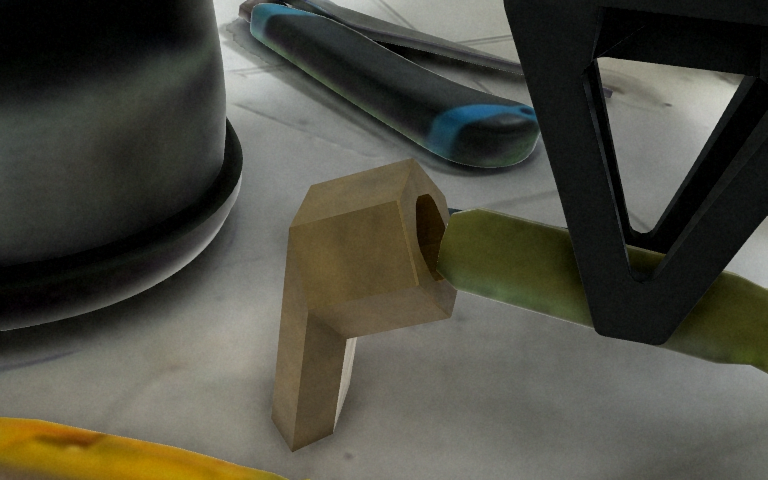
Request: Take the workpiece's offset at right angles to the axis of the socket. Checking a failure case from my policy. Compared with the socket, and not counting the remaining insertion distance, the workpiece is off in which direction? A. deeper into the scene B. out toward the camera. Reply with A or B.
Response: B

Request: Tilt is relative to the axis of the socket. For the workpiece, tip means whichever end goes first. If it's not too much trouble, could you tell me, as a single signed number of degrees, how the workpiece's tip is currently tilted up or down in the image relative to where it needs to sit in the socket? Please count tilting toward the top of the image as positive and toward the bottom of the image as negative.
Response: +29°

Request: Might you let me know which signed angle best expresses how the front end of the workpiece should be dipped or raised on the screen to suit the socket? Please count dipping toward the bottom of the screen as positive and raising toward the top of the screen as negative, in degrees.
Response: +29°

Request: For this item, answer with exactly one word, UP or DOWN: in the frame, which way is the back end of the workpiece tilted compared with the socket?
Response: DOWN

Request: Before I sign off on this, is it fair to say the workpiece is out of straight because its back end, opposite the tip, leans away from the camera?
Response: Yes

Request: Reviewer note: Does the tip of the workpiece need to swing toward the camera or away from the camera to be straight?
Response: The tip needs to swing 12° away from the camera.

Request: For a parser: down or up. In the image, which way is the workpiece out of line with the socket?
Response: down

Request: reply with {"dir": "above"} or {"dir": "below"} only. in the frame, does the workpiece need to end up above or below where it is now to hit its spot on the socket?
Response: {"dir": "above"}
